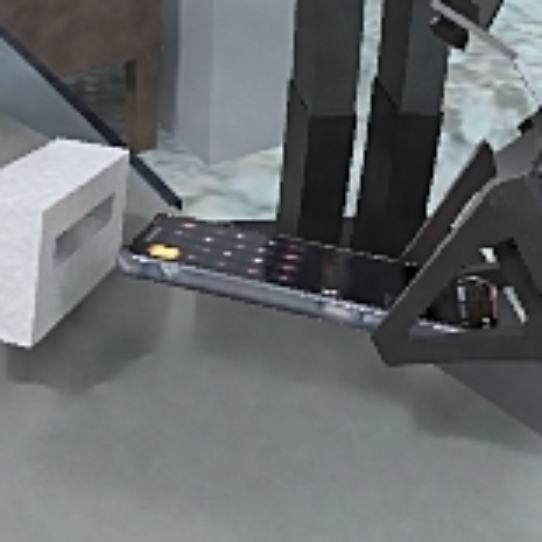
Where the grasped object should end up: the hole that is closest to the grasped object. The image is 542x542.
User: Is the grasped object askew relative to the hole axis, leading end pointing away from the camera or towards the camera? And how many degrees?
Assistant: 0°

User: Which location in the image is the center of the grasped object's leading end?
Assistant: [136, 238]

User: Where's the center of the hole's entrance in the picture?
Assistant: [85, 228]

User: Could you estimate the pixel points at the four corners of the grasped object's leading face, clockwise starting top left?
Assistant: [115, 248], [157, 211], [154, 230], [113, 270]

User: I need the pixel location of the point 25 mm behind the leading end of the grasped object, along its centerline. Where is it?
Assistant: [190, 250]

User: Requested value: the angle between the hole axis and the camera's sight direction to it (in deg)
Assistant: 73

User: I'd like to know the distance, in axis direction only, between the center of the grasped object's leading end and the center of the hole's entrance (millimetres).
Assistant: 22.7

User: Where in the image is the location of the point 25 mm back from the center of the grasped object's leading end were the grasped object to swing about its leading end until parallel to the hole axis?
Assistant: [190, 250]

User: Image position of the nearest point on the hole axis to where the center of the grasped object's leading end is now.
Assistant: [133, 238]

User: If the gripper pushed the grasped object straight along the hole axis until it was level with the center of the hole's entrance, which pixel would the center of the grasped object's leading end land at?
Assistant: [89, 229]
